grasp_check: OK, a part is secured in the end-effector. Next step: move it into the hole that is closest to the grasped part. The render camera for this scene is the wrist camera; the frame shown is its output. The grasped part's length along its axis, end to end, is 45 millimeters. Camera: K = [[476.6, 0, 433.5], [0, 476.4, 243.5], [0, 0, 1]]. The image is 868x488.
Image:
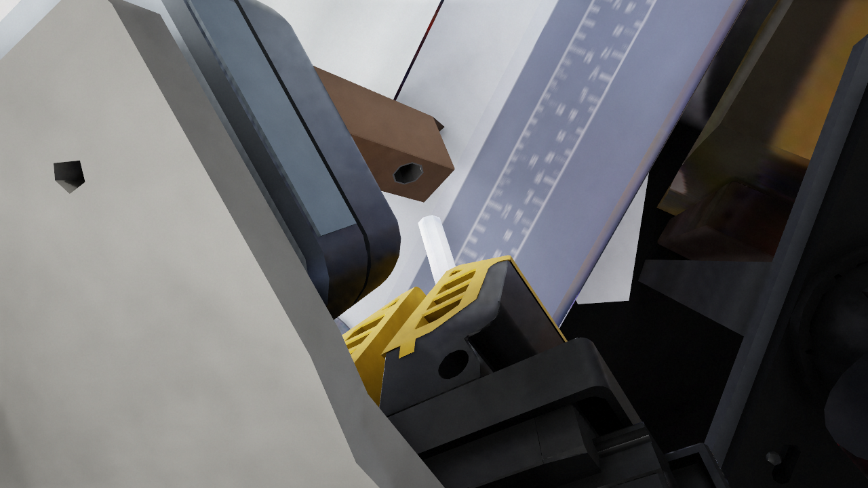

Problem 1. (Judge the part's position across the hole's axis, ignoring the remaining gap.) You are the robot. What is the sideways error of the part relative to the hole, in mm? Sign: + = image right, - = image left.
+1.4 mm
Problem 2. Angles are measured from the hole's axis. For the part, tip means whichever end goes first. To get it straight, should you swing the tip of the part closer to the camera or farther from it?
closer
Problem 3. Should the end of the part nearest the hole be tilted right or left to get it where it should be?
left
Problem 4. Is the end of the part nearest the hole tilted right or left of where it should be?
right
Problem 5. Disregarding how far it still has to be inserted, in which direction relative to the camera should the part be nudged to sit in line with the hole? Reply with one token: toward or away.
away
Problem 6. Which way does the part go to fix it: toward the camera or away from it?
Away from the camera, 5.1 mm.
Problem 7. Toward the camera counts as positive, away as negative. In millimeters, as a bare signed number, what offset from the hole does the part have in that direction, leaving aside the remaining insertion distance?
5.1
